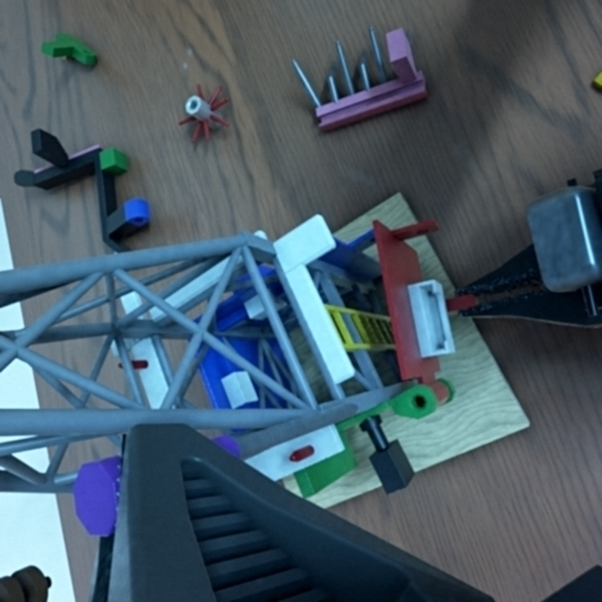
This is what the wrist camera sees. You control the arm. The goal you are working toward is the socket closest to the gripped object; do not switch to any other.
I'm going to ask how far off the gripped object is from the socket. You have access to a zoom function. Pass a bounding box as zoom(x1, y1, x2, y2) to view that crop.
zoom(310, 310, 460, 460)
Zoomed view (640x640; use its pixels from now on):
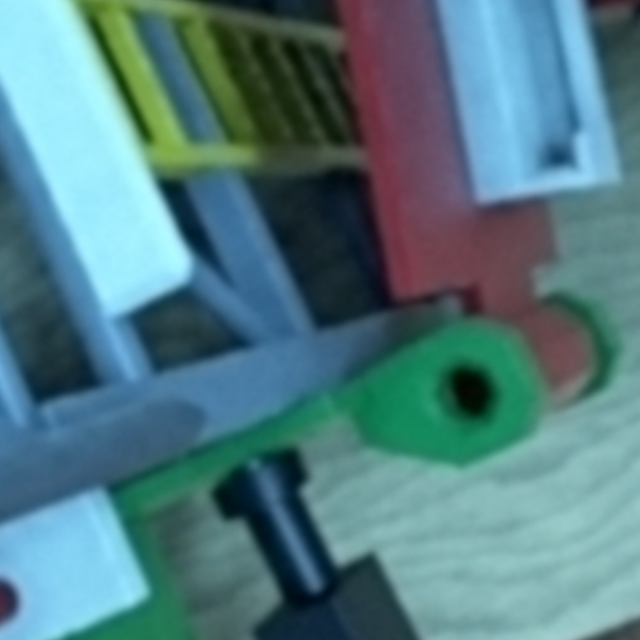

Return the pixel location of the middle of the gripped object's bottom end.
(198, 417)

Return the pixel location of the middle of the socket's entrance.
(460, 395)

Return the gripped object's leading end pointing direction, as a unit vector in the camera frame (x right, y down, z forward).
[0.55, 0.02, 0.83]

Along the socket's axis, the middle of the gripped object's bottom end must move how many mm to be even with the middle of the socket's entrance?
Unclear from nearly end-on: roughly 40 to 68 mm. A look from the side would settle it.

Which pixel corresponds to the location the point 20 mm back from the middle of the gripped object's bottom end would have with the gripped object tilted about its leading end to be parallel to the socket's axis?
(123, 442)

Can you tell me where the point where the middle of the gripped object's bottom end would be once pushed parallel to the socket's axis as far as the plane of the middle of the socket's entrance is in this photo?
(368, 360)

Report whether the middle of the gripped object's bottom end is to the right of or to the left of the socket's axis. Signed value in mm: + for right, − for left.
-11.5

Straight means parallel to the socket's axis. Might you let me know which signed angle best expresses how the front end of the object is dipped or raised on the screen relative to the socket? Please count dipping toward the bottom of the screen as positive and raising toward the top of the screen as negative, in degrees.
-3°

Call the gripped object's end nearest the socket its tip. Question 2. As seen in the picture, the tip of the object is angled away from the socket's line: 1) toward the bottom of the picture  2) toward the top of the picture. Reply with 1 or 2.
2

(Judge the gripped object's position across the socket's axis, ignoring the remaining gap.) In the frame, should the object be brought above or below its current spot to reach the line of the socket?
Below

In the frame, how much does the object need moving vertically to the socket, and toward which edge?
3.7 mm, toward the bottom edge

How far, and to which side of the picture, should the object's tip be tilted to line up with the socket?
8° to the left
